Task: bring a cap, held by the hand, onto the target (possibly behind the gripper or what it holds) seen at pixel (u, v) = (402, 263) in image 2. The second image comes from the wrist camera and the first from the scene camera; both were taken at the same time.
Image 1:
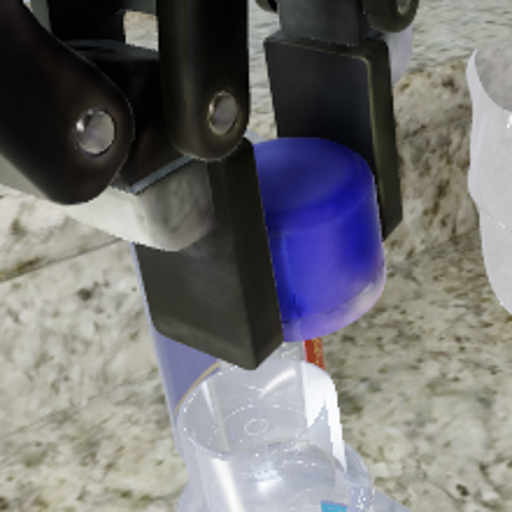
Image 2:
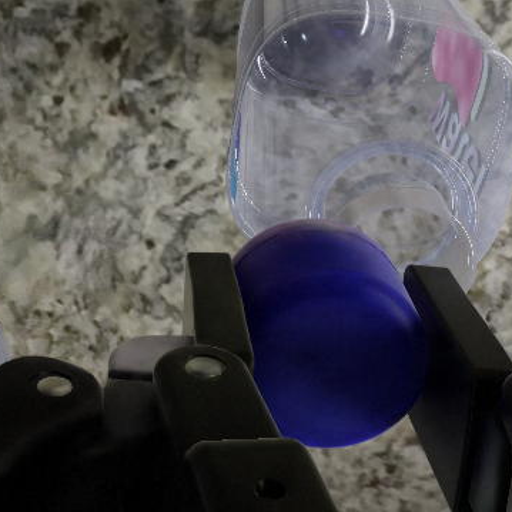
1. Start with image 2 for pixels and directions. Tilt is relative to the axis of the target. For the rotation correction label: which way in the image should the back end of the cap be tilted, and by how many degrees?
Left, 6°
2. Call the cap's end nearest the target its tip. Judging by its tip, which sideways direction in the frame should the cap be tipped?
Right
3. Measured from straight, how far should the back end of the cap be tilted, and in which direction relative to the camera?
2°, away from the camera
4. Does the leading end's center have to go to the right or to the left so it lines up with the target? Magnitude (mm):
16.9 mm right
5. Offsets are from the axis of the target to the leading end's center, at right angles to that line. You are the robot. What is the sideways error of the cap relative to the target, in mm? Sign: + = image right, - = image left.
-16.9 mm
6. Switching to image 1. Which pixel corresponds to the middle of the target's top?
(257, 404)
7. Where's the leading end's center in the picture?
(296, 282)
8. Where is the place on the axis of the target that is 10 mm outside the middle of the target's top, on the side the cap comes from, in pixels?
(247, 352)
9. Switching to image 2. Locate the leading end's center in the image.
(308, 302)
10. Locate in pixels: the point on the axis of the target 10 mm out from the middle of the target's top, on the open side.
(411, 291)
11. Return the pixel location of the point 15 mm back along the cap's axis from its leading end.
(323, 347)
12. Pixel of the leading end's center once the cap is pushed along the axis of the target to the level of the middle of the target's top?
(305, 267)
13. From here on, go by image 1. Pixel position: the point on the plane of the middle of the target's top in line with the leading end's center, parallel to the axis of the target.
(306, 342)
